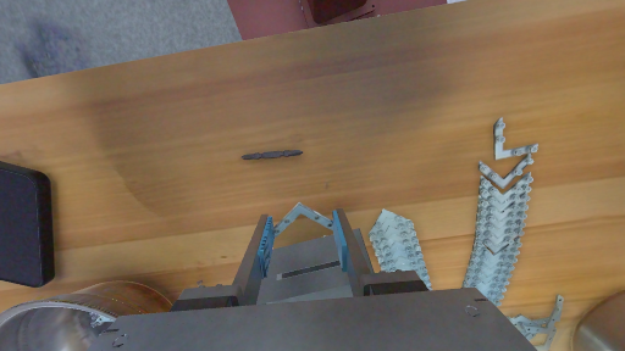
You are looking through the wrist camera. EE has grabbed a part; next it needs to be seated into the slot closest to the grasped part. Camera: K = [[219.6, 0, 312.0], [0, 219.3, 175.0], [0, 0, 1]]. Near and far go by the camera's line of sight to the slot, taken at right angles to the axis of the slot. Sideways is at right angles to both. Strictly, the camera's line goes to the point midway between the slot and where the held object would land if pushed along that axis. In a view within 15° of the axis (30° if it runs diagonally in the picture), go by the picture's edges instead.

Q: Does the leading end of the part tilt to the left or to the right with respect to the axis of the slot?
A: left
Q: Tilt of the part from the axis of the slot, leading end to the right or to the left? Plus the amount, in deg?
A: left, 10°
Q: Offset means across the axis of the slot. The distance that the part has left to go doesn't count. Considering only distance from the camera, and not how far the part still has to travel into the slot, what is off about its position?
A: It is too far from the camera
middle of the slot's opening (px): (312, 269)
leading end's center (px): (304, 233)
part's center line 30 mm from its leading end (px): (299, 207)
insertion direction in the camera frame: [0.26, 0.76, 0.59]
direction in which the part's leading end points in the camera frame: [0.10, 0.82, 0.56]
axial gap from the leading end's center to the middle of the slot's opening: 20 mm
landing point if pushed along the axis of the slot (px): (310, 246)
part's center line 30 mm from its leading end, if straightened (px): (293, 210)
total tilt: 10°
